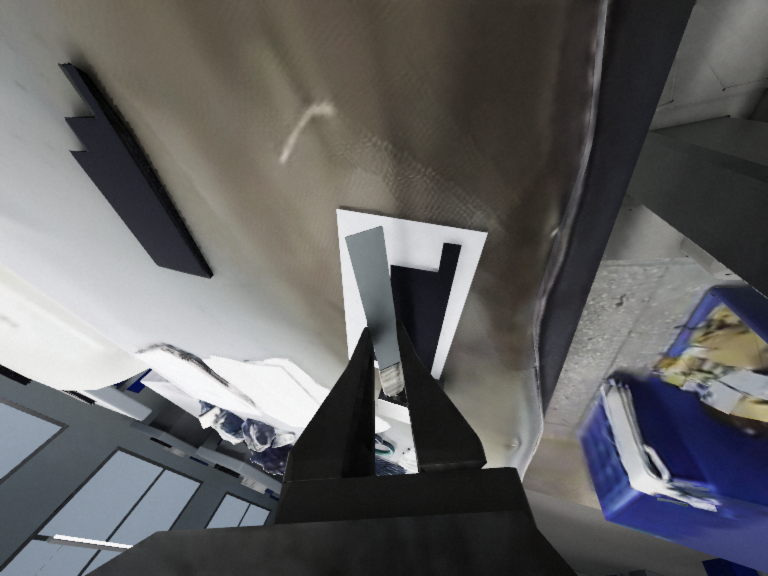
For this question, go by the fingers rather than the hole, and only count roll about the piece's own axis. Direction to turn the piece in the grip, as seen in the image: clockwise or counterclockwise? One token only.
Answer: clockwise
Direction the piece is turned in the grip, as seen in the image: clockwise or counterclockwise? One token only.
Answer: counterclockwise
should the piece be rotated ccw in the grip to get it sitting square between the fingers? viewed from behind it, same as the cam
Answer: no
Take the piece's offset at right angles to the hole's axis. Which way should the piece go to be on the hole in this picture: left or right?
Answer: right
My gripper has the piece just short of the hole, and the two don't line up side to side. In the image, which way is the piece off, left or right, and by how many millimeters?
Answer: Left, 2.0 mm
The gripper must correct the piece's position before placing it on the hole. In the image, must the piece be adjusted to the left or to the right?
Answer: To the right
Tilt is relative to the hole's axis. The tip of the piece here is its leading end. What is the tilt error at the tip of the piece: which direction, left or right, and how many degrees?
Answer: Right, 7°
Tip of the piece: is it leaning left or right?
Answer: Right.
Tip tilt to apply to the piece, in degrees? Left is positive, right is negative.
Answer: +7°
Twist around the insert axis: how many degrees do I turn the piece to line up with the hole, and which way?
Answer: 40°, clockwise
